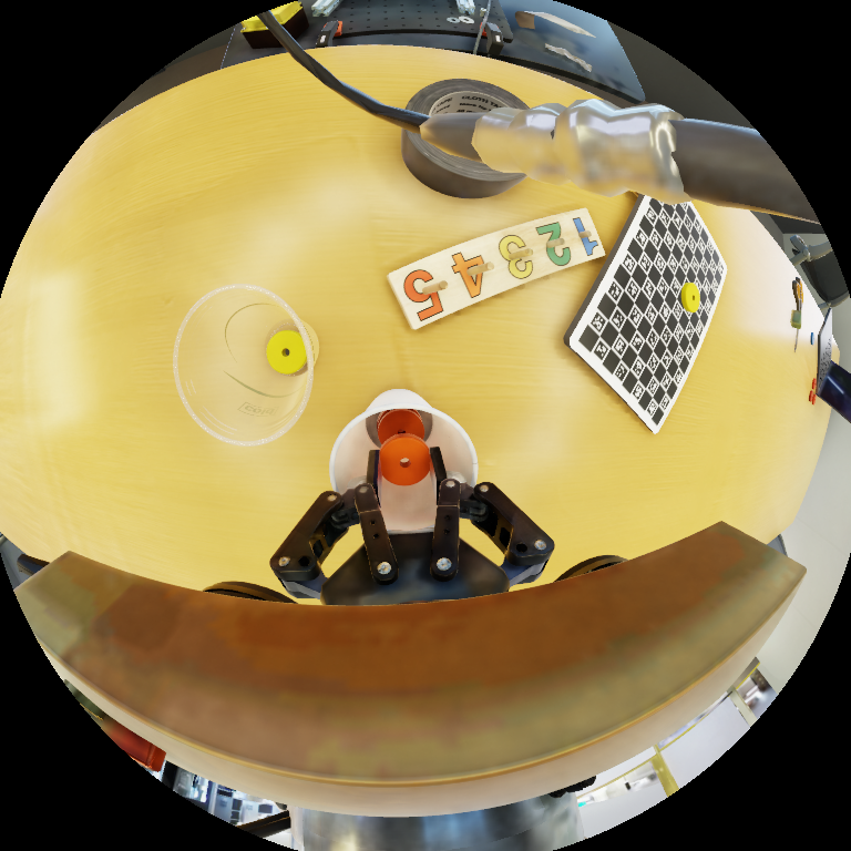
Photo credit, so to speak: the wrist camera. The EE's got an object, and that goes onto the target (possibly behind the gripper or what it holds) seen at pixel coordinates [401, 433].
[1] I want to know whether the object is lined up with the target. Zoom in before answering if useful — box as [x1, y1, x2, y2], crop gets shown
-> [340, 400, 460, 520]
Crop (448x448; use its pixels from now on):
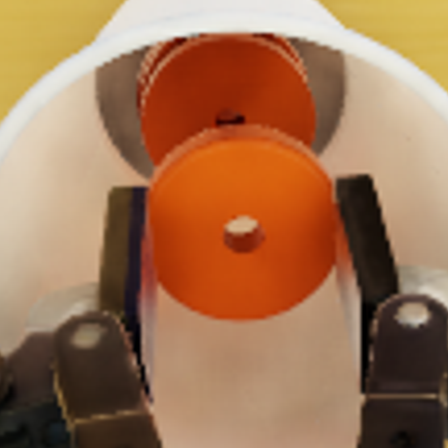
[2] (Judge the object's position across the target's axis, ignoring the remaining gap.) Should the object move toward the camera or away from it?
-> toward
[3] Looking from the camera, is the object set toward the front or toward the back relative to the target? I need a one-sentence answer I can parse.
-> It is set toward the back.
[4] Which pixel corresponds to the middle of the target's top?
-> [229, 126]
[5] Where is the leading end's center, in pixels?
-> [240, 215]
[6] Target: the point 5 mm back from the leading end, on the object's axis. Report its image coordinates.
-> [241, 226]
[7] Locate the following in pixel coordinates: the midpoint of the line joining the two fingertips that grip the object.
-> [242, 216]
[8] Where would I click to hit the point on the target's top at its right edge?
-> [316, 116]
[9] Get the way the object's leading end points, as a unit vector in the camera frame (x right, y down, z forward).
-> [-0.13, -0.31, 0.94]
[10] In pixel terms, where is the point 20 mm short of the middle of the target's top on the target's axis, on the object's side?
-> [233, 161]
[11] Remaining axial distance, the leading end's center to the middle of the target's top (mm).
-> Can't tell exactly at this size: probably 23 to 48 mm. A closer look would help.
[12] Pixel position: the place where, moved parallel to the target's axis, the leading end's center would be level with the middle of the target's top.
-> [233, 155]
